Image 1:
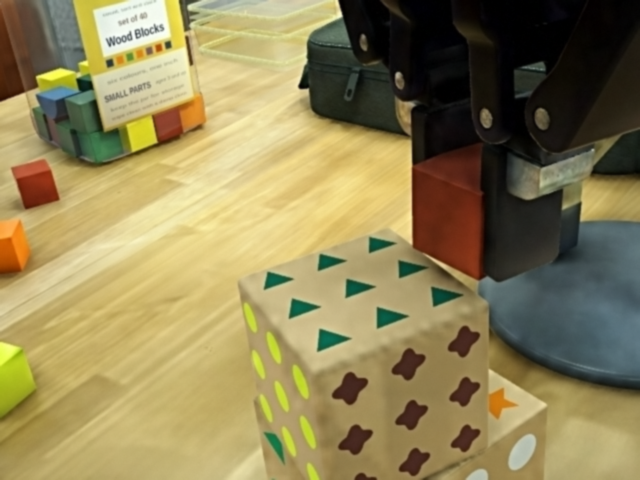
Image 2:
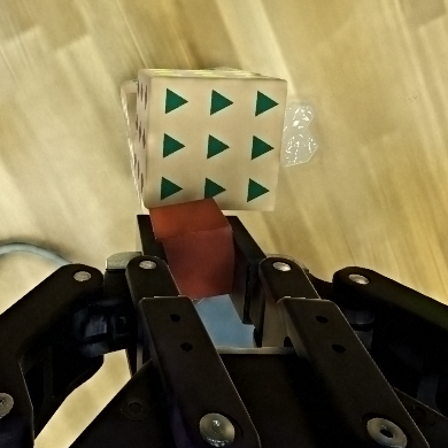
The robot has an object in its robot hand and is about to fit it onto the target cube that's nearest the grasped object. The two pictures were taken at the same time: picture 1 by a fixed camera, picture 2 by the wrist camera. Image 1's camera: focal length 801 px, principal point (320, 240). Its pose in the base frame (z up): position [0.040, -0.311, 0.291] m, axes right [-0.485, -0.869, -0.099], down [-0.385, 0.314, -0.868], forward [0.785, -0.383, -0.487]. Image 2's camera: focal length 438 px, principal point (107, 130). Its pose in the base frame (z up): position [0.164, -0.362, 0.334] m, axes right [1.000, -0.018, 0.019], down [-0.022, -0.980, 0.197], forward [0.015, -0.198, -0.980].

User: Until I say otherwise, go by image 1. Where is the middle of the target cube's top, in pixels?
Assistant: (356, 287)
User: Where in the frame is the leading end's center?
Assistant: (474, 248)
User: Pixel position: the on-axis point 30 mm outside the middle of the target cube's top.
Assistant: (347, 192)
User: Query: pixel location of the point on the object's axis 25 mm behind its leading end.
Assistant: (477, 167)
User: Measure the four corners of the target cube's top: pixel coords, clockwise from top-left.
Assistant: (235, 276), (388, 224), (490, 300), (313, 370)
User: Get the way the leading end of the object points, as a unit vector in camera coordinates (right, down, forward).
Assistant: [0.07, 0.87, 0.49]
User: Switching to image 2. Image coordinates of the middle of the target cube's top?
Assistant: (215, 147)
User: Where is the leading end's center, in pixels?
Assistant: (185, 231)
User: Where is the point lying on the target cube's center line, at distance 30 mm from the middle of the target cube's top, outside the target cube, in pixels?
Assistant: (239, 168)
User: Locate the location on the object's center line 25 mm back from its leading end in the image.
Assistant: (198, 265)
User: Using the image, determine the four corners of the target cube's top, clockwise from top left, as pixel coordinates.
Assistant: (150, 77), (289, 80), (275, 212), (144, 209)
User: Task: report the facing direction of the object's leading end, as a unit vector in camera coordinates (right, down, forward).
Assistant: [0.00, -0.23, 0.97]
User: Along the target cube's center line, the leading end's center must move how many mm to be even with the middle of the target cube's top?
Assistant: 7 mm
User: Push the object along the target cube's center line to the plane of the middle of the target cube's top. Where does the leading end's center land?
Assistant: (181, 224)
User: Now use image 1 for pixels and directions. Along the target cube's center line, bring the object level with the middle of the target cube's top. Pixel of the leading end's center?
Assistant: (474, 269)
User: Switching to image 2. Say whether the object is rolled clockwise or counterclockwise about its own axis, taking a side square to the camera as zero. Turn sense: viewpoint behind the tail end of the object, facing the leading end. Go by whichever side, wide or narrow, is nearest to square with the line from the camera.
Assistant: Clockwise
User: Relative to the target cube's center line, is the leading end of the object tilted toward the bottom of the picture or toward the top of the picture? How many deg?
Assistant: Up, 1.7°
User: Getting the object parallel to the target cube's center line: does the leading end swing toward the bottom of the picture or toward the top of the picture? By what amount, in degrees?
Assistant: Down, 1.7°
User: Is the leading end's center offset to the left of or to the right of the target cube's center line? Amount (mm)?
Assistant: Left, 12 mm
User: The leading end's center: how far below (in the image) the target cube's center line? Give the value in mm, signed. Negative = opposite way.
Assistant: 32
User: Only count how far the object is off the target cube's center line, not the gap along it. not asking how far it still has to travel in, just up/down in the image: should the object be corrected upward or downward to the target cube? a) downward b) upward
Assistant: b
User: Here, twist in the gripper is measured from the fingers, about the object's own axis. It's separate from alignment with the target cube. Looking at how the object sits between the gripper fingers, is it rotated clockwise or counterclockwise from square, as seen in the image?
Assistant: Counterclockwise
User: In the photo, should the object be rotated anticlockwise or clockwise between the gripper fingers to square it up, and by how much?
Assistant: It should be rotated 11.2° clockwise between the fingers.
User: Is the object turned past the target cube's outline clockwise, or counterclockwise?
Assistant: counterclockwise
